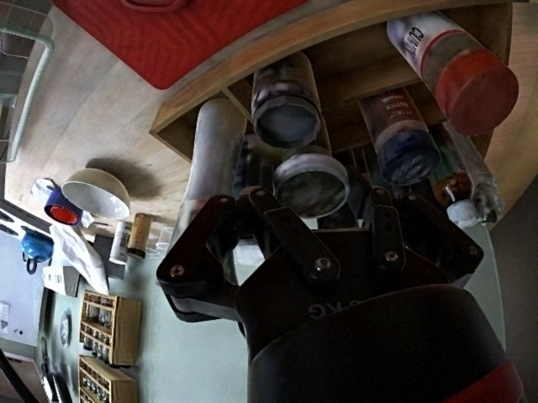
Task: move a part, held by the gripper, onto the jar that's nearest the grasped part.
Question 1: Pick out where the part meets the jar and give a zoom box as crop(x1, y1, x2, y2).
crop(230, 50, 400, 220)
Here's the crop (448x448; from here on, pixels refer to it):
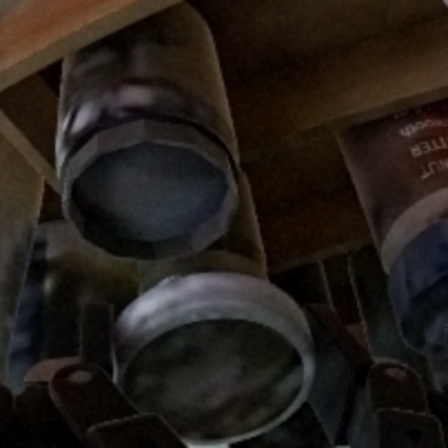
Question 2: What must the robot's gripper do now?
Swing the part's rear end 11° away from the camera, pivoting on its leading end. Move the part 12.5 mm left and 18.5 mm towards the camera. Then push it straight on.
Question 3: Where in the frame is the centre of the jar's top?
[150, 206]
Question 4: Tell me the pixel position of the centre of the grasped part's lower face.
[208, 351]
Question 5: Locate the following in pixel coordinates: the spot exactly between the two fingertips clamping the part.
[204, 330]
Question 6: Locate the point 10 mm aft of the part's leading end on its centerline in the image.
[213, 380]
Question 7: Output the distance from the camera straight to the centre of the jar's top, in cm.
17.5 cm
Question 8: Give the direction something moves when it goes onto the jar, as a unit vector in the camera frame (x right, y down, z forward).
[0.01, -0.88, 0.48]
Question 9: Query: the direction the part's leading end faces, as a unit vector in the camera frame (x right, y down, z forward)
[0.01, -0.77, 0.64]
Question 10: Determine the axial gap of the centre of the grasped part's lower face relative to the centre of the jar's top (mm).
36.8
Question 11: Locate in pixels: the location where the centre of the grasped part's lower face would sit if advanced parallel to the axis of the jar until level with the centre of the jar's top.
[197, 247]
